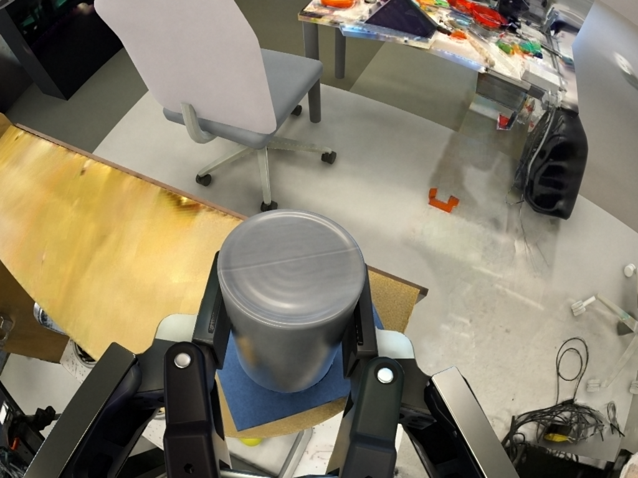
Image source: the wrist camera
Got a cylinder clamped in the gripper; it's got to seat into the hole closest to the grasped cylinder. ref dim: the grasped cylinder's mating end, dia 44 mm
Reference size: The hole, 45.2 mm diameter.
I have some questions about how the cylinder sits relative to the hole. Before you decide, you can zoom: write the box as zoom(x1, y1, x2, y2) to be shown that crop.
zoom(120, 228, 370, 478)
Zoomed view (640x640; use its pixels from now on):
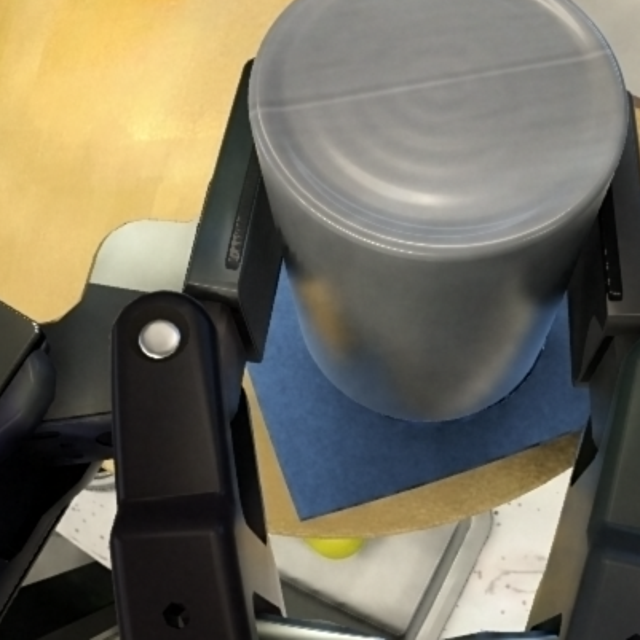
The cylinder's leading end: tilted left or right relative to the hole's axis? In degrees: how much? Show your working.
Leading end at (422, 303)
50 mm back along its center line: (439, 144)
If it were straight, that would be at (365, 268)
The difference has a component of 64.8 px right
At about 8.34 px/mm, that's 64.8 / 8.34 = 7.8 mm
Its back end leans asin(7.8 / 50) = 9° that way, so its leading end points left
So: 9° left
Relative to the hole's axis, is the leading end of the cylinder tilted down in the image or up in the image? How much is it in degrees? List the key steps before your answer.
Leading end at (422, 303)
50 mm back along its center line: (439, 144)
If it were straight, that would be at (365, 268)
The difference has a component of 130.4 px up in the image
At about 8.22 px/mm, that's 130.4 / 8.22 = 15.9 mm
Its back end leans asin(15.9 / 50) = 19° that way, so its leading end points down in the image
So: 19° down
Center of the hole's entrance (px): (428, 306)
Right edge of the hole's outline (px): (551, 306)
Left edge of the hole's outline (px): (309, 302)
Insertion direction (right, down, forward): [0.03, 0.40, 0.92]
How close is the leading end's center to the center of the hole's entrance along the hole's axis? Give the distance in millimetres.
Can't tell exactly when looking along the axis: roughly 7 to 23 mm. A look from the side would help.
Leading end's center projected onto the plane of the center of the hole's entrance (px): (429, 307)
